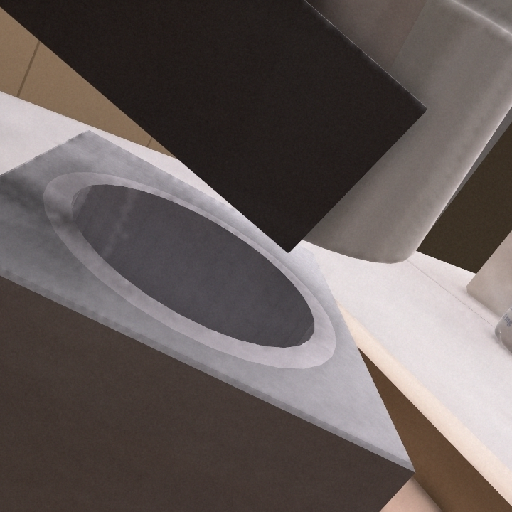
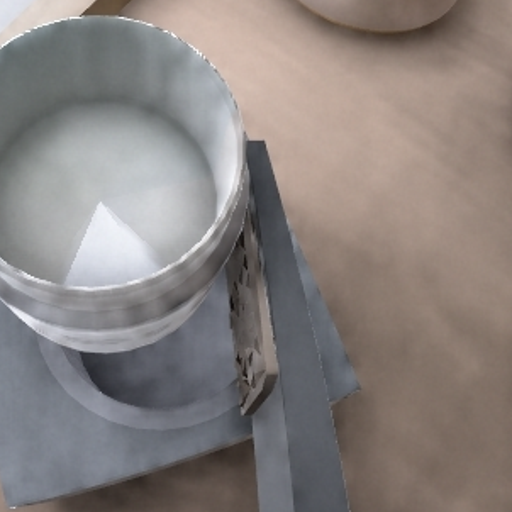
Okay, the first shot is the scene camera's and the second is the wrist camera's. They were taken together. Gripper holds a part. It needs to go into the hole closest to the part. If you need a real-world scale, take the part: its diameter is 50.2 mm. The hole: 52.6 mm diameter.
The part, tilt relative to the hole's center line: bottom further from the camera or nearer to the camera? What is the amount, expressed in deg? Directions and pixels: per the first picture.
6.2° further

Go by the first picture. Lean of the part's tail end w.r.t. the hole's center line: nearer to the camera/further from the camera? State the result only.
nearer

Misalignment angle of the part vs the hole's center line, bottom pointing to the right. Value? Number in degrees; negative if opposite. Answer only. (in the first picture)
+5.4

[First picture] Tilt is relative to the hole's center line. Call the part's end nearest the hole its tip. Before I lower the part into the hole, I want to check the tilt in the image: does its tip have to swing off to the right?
No

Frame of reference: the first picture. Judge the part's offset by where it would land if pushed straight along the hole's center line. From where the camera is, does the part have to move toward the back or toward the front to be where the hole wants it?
front

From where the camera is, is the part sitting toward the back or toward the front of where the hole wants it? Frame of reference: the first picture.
back
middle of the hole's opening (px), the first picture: x=200, y=256
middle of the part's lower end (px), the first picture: x=296, y=194
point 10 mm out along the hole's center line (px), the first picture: x=225, y=213
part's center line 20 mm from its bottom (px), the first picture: x=344, y=101
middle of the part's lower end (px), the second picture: x=105, y=239
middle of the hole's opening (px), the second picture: x=160, y=299
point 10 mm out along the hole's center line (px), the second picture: x=156, y=287
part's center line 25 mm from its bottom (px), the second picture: x=99, y=200
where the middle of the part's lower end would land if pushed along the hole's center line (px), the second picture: x=117, y=266
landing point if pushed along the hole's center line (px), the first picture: x=249, y=268

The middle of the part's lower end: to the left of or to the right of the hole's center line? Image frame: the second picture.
left

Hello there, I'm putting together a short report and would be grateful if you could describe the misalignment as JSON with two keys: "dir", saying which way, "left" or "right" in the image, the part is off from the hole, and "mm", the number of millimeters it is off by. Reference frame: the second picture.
{"dir": "left", "mm": 7.0}

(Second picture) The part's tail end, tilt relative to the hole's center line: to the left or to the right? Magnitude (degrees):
4.8° right

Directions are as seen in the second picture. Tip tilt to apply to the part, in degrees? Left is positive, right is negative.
-4.8°

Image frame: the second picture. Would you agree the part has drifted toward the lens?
No

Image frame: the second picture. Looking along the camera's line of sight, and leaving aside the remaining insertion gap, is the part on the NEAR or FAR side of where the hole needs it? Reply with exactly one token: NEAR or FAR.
FAR
